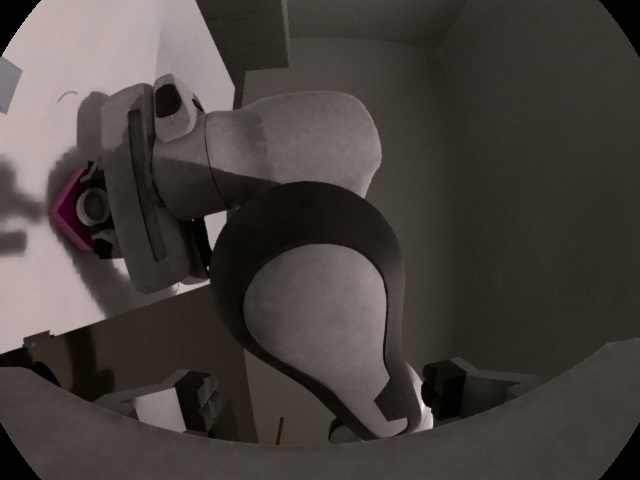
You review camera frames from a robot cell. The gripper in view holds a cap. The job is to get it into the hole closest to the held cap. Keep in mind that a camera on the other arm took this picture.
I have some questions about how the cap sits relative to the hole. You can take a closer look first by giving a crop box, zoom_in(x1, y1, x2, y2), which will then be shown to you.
zoom_in(40, 150, 140, 250)
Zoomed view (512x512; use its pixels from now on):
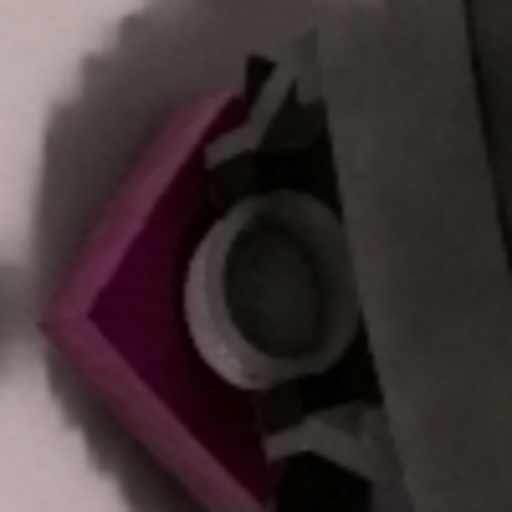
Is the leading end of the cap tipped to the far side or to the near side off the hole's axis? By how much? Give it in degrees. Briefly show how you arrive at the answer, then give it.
Leading end at x=256, y=303
10 mm back along its center line: x=272, y=293
If it were straight, that would be at x=283, y=298
The difference has a component of 9.2 px to the near side
At about 3.16 px/mm, that's 9.2 / 3.16 = 2.9 mm
Its rear end leans asin(2.9 / 10) = 17° that way, so its leading end points to the far side
So: 17° to the far side
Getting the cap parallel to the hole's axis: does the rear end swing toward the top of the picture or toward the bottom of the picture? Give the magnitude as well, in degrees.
9° down
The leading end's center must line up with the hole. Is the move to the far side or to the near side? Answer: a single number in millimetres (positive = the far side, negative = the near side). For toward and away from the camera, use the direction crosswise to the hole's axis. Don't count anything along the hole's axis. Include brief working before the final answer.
Leading end at x=256, y=303, hole at x=240, y=287
Gap along the axis ≈ 7.6 mm
Pushed straight in, it lands at x=236, y=306
Its miss has a component of 5.7 px to the near side
Scale that way ≈ 3.1 px/mm
Offset = 5.7 / 3.1 = 1.8 mm
So: 1.8
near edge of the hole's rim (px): x=172, y=298
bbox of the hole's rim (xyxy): [172, 189, 303, 385]
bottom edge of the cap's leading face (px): x=270, y=388
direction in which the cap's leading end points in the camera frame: [-0.95, 0.13, 0.29]
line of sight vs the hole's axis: 40°
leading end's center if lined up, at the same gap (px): x=260, y=284
